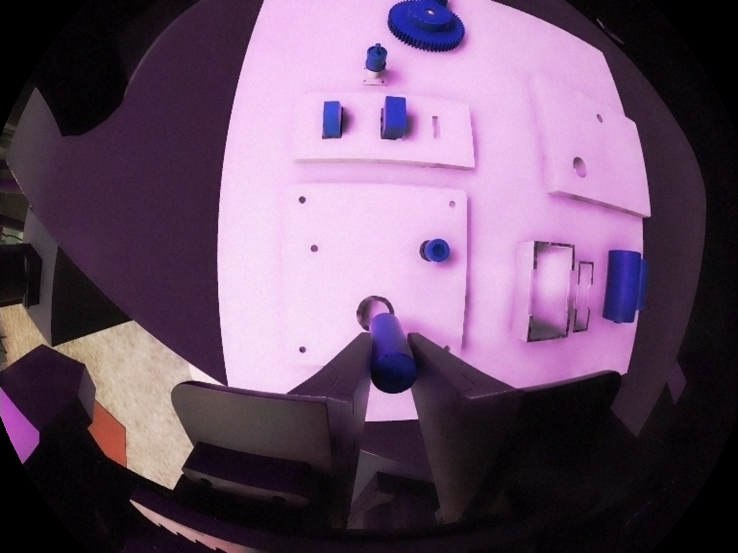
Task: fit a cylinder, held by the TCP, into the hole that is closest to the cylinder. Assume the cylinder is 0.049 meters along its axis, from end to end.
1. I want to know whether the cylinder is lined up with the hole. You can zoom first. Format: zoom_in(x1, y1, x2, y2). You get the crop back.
zoom_in(330, 280, 430, 380)
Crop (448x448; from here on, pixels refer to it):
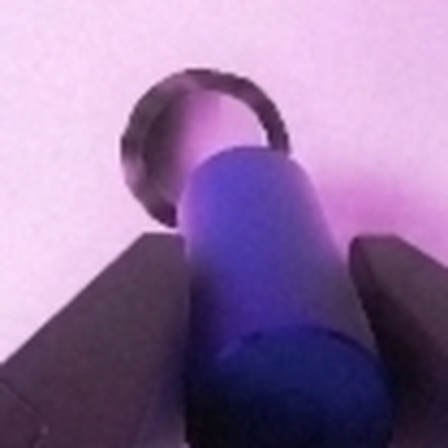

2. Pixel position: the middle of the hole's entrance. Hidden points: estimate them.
(206, 153)

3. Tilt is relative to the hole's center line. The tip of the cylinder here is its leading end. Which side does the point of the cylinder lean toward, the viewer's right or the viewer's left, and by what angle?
The viewer's right, 3°

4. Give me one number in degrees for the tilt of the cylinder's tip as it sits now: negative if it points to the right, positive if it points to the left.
-3°

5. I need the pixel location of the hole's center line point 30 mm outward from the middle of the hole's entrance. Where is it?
(227, 213)

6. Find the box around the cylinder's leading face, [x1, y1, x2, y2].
[178, 144, 318, 277]

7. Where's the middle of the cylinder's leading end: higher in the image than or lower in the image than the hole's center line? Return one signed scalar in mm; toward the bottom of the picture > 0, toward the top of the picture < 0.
+0.8

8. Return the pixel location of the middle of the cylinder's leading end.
(248, 211)

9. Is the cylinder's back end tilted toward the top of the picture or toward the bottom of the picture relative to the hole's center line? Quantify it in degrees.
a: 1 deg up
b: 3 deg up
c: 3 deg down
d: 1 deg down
c

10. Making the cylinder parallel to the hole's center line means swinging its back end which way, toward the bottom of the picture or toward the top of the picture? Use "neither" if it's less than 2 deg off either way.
Up

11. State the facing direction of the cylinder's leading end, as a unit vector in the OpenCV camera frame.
[-0.01, -0.13, 0.99]

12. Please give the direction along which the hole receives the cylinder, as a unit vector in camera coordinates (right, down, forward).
[-0.05, -0.07, 1.00]

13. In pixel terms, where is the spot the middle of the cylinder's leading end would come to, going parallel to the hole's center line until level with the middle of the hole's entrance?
(226, 159)
